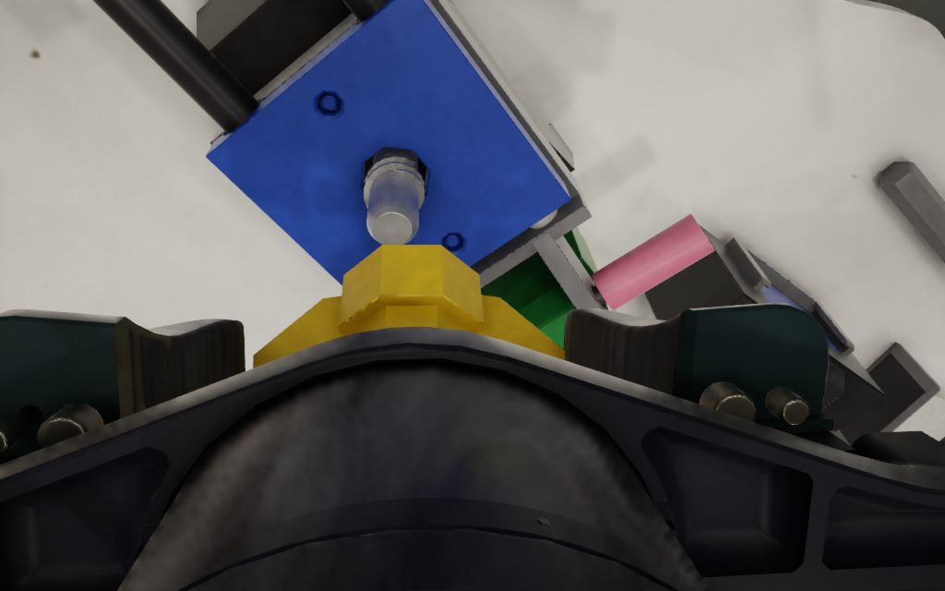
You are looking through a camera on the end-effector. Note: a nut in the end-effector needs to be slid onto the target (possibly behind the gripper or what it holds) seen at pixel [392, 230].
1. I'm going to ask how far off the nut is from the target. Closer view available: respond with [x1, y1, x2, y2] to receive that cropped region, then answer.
[300, 150, 540, 390]
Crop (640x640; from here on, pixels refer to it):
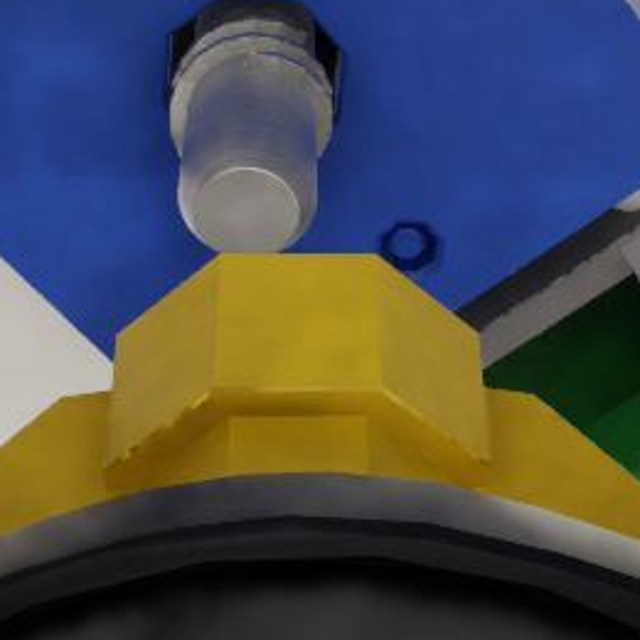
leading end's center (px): (299, 382)
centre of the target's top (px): (247, 215)
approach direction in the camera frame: [-0.07, -0.57, 0.82]
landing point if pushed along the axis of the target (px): (299, 196)
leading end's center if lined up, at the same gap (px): (239, 403)
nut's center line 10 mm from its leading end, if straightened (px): (299, 443)
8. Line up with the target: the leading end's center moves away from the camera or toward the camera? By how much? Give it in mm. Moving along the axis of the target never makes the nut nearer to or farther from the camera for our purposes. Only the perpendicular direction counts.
away, 2.7 mm
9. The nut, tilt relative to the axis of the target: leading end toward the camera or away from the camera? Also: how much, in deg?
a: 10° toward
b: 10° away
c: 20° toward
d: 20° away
a
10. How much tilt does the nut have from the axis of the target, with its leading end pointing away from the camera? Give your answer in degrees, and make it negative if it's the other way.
-10
